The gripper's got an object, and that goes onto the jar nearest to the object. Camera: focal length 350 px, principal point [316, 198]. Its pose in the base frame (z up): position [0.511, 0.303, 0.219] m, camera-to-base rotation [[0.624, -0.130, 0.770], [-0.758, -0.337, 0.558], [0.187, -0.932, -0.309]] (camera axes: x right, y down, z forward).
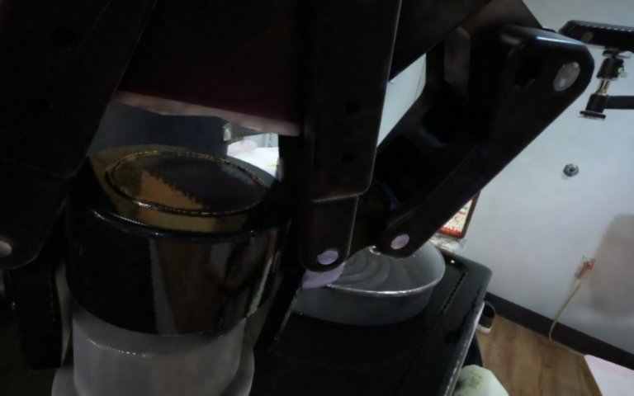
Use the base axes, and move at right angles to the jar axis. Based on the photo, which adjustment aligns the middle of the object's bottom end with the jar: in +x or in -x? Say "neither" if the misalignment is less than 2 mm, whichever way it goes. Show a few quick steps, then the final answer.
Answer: Move right ≈ -2.5 mm, along [0.85, -0.53, 0.00]
Move away from the camera ≈ 1.1 mm, along [0.53, 0.85, 0.00]
x: -2.5 × 0.85 + 1.1 × 0.53 = -1.5 mm
Final answer: neither

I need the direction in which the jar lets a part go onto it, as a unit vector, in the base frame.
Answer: [0.00, 0.00, -1.00]

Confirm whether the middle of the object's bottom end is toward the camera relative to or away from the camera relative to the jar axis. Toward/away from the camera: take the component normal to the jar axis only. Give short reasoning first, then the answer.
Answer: Lower end at [182, 262], jar at [168, 295]
Gap along the axis ≈ 10.1 mm
Pushed straight on, it lands at [179, 298]
Its miss has a component of 2.8 px toward the camera
Scale that way ≈ 2.47 px/mm
Offset = 2.8 / 2.47 = 1.1 mm
Final answer: toward

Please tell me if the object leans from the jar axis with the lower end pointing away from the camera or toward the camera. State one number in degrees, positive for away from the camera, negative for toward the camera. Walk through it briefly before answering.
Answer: If it were straight, the object would be seen about 59° from end-on
It's seen about 54° from end-on
Its upper end leans 59 - 54 = 5° toward the camera, so its lower end points away from the camera
Final answer: 5

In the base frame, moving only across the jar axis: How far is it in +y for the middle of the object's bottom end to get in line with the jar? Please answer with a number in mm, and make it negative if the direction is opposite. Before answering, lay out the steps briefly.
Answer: Move right ≈ -2.5 mm, along [0.85, -0.53, 0.00]
Move away from the camera ≈ 1.1 mm, along [0.53, 0.85, 0.00]
y: -2.5 × -0.53 + 1.1 × 0.85 = 2.3 mm
Final answer: 2.3

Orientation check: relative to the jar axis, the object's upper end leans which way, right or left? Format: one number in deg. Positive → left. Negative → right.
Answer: -3

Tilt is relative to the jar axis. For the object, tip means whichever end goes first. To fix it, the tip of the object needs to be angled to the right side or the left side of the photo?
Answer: It needs to be angled to the right side.
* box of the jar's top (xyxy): [72, 256, 247, 355]
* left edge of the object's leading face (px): [69, 258]
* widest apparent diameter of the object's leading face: 210 px
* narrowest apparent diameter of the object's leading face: 120 px
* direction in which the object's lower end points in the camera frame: [-0.26, 0.89, 0.38]
